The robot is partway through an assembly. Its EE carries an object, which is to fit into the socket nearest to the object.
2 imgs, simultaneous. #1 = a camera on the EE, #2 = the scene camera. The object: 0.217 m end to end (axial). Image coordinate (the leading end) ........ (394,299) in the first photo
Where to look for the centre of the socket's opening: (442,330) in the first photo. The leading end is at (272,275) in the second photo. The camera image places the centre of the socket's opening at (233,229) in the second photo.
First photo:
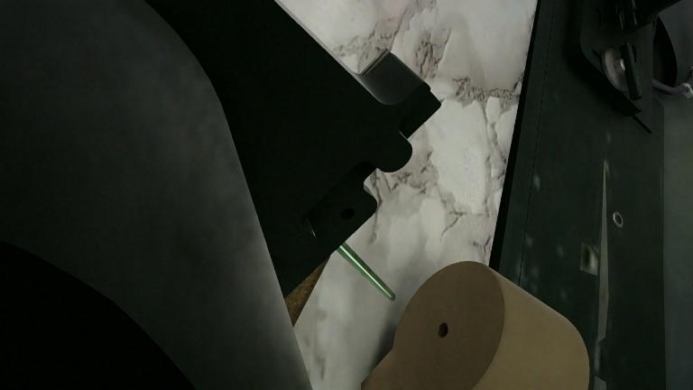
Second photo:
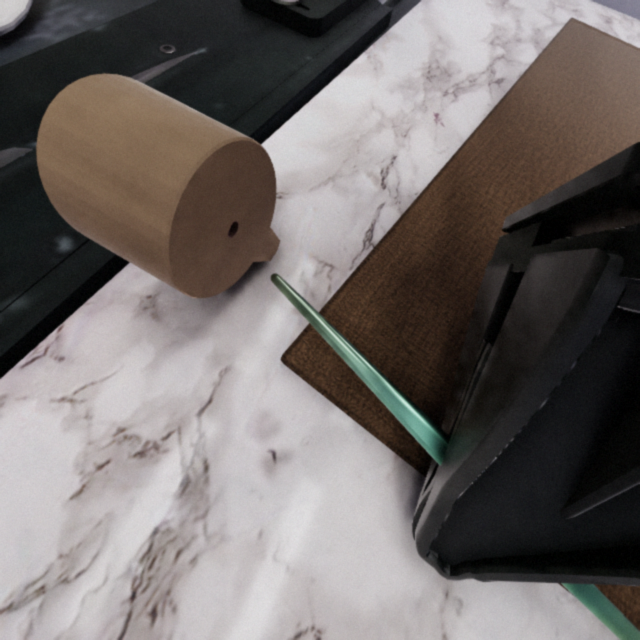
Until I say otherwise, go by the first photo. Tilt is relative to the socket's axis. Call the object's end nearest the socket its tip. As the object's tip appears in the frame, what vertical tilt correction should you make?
Tip tilted up
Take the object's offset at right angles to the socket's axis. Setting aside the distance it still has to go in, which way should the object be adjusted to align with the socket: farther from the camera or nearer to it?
Nearer
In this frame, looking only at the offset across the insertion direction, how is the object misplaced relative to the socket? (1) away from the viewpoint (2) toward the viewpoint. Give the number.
1
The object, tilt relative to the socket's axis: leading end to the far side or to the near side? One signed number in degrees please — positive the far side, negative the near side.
-9
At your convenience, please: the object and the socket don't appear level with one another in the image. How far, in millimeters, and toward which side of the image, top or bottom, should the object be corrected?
Toward the bottom, 0.9 mm
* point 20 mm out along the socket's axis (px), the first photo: (392,301)
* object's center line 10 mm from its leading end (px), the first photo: (371,277)
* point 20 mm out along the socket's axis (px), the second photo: (292,261)
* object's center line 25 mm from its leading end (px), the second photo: (330,332)
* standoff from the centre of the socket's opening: 15.2 mm
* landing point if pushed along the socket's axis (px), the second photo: (230,251)
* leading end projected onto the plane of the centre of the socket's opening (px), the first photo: (431,320)
